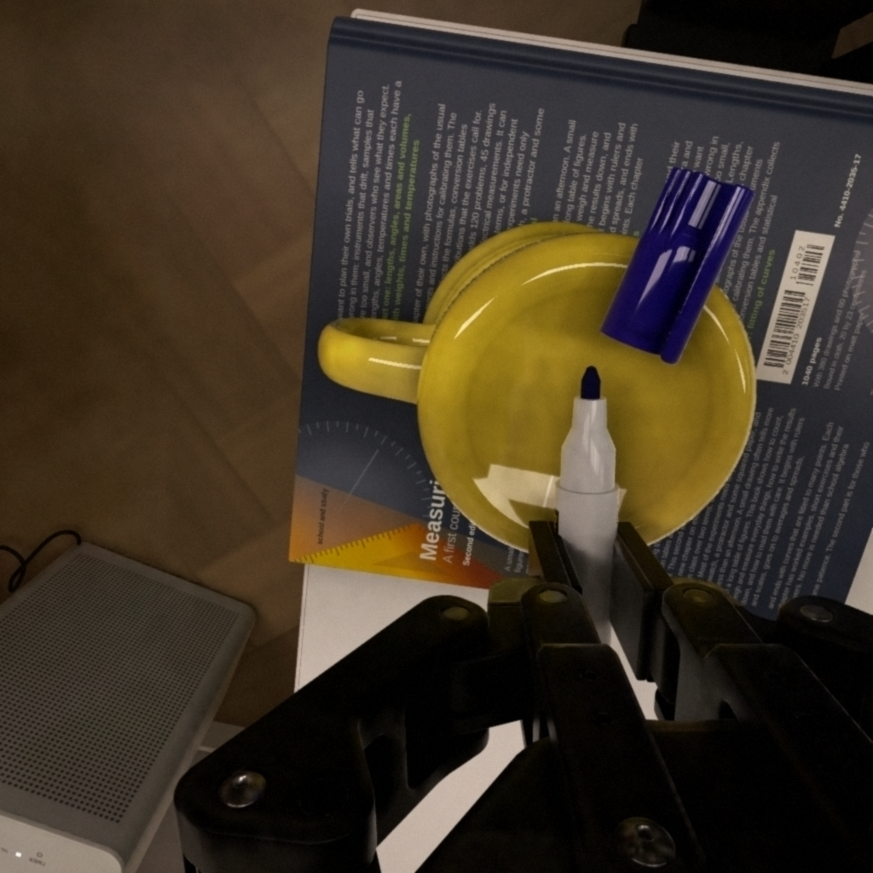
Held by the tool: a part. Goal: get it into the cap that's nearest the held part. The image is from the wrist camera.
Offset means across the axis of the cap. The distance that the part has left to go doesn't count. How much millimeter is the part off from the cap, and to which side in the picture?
6.0 mm to the left
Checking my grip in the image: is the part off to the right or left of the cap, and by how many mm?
Left, 6.0 mm
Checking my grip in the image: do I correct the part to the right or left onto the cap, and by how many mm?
Right, 6.0 mm
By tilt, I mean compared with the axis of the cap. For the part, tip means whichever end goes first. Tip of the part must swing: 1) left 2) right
2
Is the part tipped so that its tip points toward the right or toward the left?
Its tip points toward the left.
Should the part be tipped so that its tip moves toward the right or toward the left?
Its tip should move toward the right.
